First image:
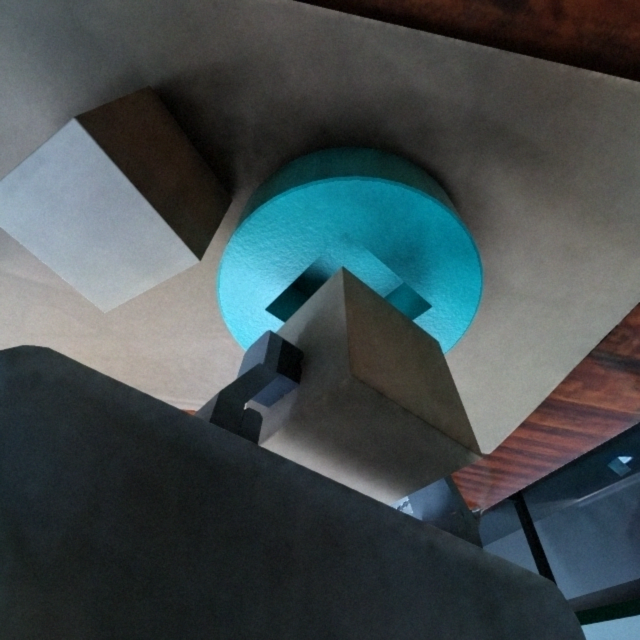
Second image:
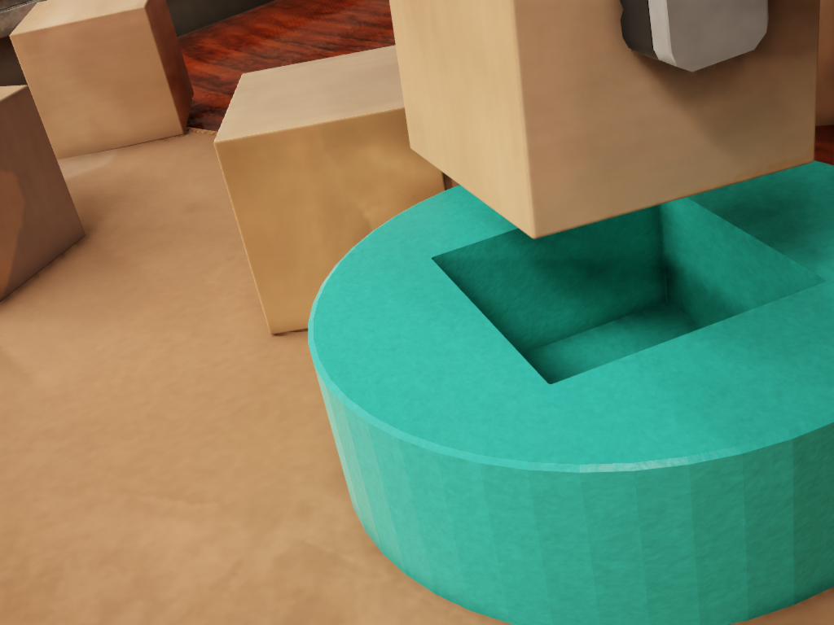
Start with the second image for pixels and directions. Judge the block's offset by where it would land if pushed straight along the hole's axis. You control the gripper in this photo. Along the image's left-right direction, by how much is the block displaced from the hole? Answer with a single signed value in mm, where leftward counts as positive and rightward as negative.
+0.9 mm

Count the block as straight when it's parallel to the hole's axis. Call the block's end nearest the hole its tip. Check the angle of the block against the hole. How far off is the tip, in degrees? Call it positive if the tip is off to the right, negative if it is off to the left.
-3.0°

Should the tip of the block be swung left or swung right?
It should be swung right.

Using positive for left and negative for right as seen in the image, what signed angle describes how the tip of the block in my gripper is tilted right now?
3.0°

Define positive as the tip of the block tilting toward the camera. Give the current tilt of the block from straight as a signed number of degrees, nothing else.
3.3

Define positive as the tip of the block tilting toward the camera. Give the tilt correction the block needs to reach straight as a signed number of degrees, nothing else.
-3.3

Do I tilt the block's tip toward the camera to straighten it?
No.
